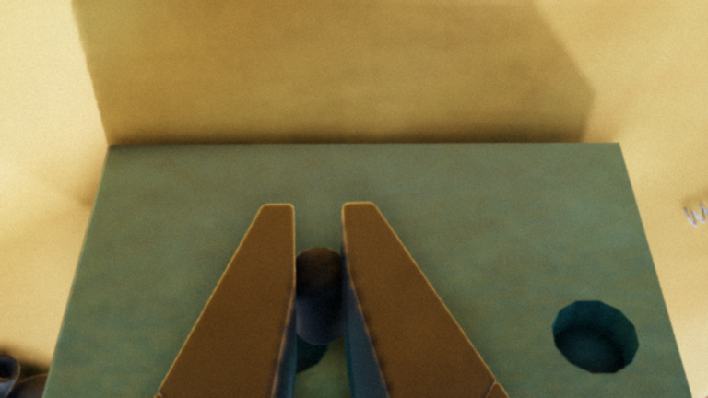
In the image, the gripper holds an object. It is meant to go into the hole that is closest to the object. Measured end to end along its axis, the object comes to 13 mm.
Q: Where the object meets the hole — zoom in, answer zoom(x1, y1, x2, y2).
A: zoom(190, 158, 430, 398)
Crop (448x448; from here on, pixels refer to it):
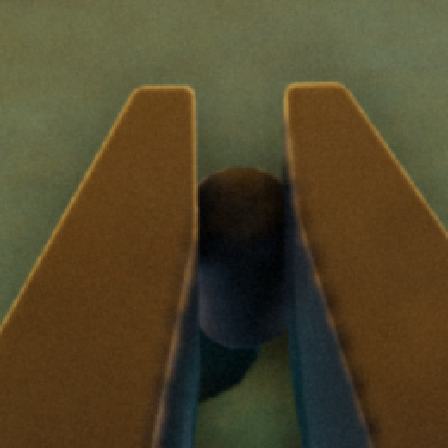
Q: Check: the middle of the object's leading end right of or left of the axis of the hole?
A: Right
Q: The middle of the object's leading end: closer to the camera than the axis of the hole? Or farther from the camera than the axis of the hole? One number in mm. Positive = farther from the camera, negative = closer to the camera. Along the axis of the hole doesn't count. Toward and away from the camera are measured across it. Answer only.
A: -2.9
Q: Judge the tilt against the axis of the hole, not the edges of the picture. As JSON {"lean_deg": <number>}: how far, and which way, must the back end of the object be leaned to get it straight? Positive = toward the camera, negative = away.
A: {"lean_deg": 6}
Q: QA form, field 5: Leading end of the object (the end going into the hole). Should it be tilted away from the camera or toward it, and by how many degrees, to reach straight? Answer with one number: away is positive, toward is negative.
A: 6°
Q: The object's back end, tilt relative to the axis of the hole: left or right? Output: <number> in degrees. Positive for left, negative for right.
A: -1
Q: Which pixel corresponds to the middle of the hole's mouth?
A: (183, 333)
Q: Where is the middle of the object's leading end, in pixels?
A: (244, 311)
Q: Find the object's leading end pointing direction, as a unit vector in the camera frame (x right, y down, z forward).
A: [0.00, 0.73, 0.69]
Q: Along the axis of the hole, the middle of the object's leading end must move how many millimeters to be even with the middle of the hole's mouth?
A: 7.0 mm
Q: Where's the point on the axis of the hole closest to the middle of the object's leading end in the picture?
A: (177, 286)
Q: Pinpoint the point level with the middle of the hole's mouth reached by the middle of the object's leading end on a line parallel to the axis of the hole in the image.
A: (247, 358)
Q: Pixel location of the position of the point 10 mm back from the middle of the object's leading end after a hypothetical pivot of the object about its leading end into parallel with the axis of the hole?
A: (239, 236)
